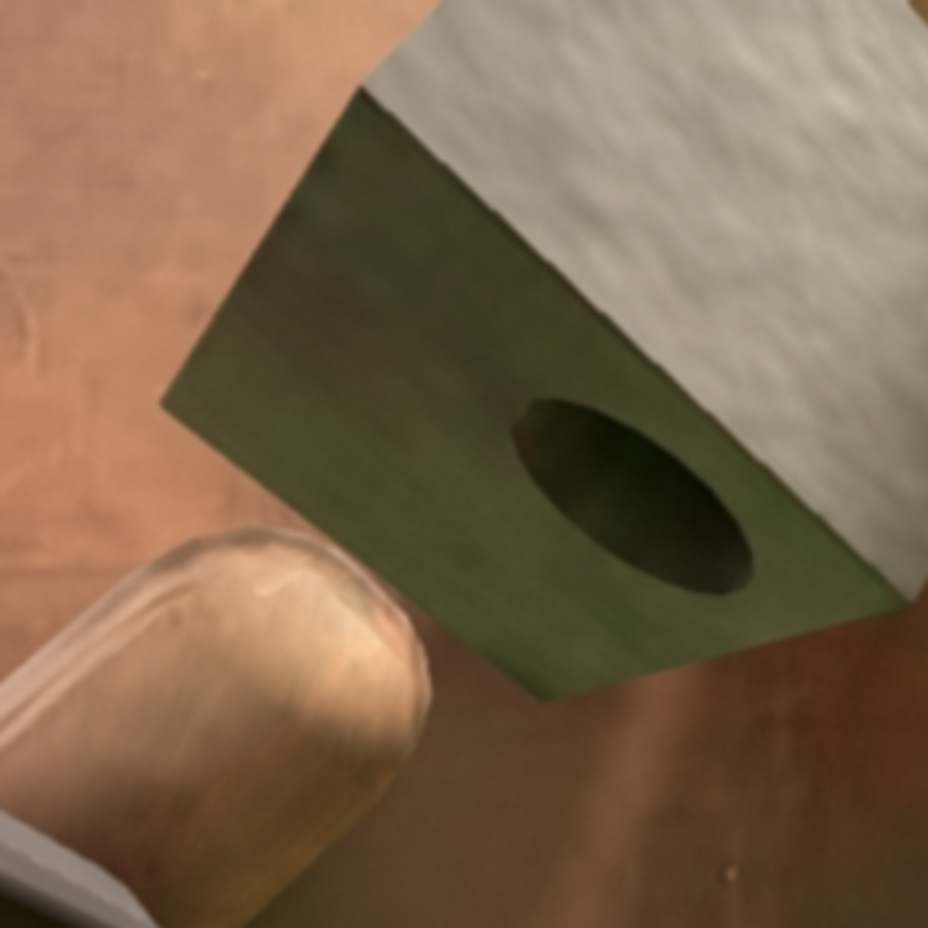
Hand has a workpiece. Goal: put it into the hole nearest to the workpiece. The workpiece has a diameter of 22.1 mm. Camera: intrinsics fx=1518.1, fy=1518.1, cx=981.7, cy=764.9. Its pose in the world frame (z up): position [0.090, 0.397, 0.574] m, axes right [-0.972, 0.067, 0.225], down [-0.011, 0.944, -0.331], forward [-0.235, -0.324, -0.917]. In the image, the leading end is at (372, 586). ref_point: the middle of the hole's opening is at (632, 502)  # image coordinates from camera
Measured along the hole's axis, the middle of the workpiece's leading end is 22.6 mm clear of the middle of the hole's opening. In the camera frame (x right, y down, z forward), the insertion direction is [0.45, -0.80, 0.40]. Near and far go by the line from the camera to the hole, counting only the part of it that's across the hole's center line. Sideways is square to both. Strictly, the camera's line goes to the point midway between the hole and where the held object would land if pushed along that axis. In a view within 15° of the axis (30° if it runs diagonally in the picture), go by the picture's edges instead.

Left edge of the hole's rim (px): (513, 411)
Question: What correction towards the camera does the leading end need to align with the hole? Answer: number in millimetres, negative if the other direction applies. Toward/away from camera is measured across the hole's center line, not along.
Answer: -10.0
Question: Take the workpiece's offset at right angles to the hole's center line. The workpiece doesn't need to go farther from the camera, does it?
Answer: Yes, it does.
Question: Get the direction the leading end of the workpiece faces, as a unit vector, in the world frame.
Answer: [-0.69, -0.71, 0.15]
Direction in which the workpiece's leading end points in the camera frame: [0.66, -0.71, 0.25]
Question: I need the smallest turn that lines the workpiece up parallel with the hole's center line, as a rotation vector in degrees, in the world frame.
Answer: [8, -5, 13]
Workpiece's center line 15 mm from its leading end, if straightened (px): (239, 749)
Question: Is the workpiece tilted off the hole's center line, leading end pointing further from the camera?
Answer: No
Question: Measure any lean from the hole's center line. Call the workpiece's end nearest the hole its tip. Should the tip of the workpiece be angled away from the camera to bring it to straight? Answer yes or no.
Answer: yes
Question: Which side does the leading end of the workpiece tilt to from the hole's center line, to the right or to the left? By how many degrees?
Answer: Right, 9°
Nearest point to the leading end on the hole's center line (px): (481, 706)
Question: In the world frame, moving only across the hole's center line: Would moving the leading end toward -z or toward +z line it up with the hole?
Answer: -z
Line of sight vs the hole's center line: 65°
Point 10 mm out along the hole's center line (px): (568, 589)
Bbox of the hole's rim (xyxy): [511, 398, 752, 595]
